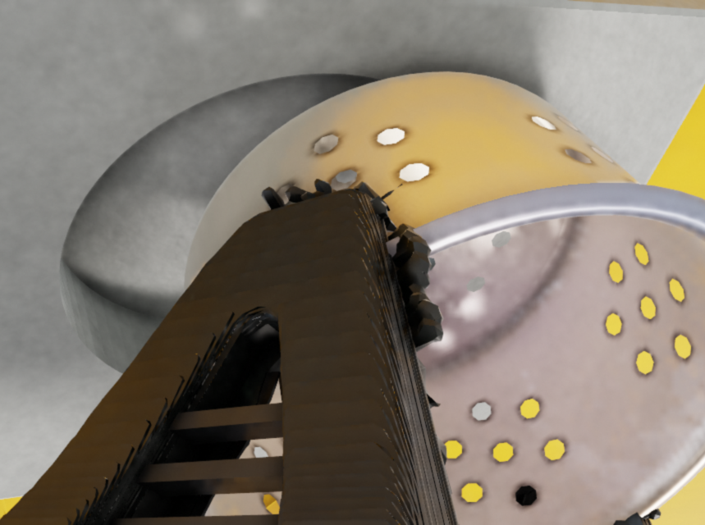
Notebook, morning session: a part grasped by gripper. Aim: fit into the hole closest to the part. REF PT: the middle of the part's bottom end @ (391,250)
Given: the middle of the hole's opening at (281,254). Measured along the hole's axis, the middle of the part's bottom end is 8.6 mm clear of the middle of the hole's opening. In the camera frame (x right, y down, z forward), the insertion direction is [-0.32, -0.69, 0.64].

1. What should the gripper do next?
Tilt the part's rear end 5 degrees farther from the camera, pivoting on its leading end. Shift the part 15 mm left and 1 mm farther from the camera. Then guide it straight in.

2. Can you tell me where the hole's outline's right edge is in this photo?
(476,163)

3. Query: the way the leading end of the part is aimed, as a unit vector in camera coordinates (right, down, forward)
[-0.29, -0.65, 0.70]

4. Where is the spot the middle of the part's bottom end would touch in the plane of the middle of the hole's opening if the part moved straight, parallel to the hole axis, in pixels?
(370,210)
